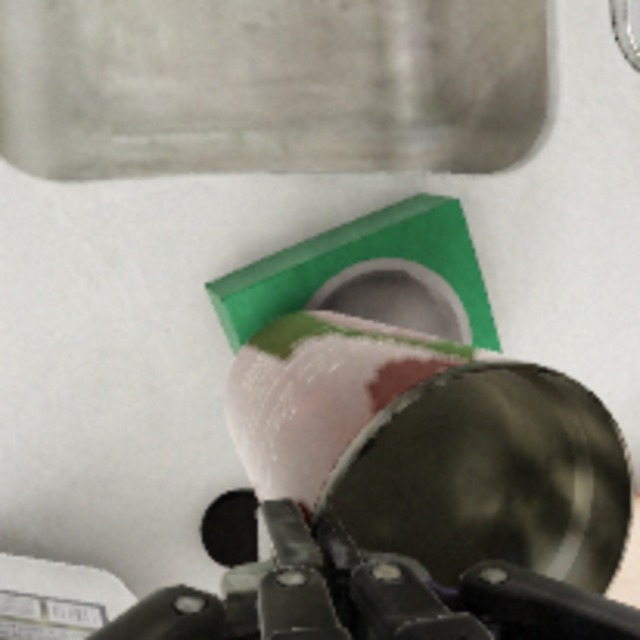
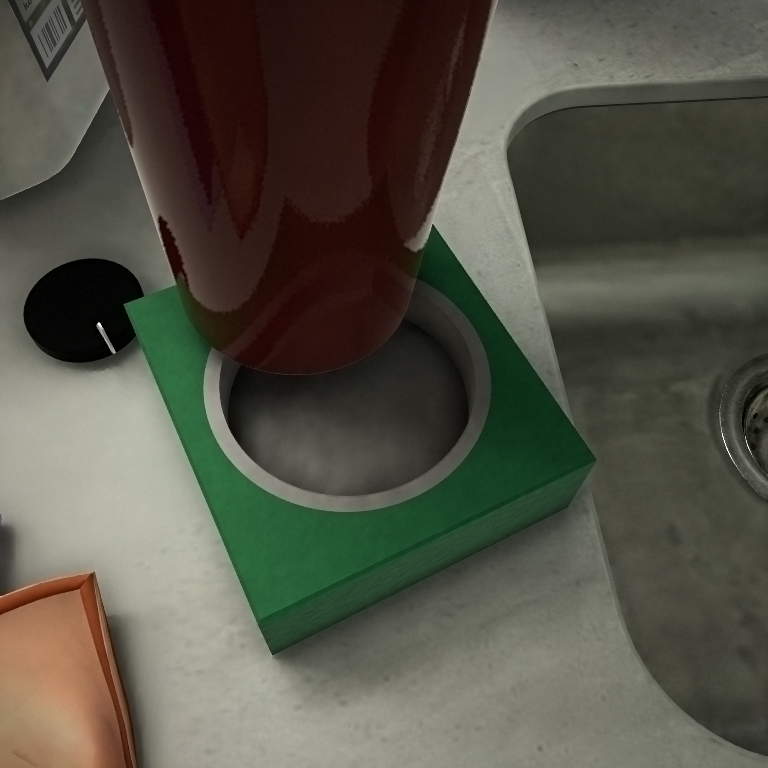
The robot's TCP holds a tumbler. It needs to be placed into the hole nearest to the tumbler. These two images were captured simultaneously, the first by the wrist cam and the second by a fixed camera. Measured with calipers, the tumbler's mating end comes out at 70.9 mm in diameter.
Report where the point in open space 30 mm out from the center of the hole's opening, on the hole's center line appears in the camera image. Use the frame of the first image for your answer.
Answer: [416, 379]
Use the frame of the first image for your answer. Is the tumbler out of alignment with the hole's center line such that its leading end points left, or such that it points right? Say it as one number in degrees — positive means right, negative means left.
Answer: +1
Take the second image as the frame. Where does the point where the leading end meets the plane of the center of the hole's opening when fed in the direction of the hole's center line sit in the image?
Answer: [297, 286]
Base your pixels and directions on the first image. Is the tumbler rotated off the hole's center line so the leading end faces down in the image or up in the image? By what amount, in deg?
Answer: Down, 3°
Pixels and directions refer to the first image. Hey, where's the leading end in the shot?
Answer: [309, 397]
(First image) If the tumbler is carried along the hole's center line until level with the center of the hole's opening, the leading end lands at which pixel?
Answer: [307, 394]
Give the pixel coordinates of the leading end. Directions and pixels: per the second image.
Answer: [296, 280]
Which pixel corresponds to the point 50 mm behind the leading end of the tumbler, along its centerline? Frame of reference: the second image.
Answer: [294, 152]
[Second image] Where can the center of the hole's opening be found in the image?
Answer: [348, 376]
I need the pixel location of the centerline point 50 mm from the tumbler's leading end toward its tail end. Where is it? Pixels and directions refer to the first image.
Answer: [353, 433]
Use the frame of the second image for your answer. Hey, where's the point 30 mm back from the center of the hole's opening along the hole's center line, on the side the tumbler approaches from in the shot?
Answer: [346, 315]
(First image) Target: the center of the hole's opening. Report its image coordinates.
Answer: [384, 358]
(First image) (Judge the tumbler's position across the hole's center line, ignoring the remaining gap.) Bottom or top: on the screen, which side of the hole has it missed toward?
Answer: bottom
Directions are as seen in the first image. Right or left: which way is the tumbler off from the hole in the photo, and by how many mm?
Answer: Left, 32 mm
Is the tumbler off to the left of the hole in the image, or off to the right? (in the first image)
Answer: It's off to the left.
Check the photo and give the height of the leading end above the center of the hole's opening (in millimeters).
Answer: 3 mm
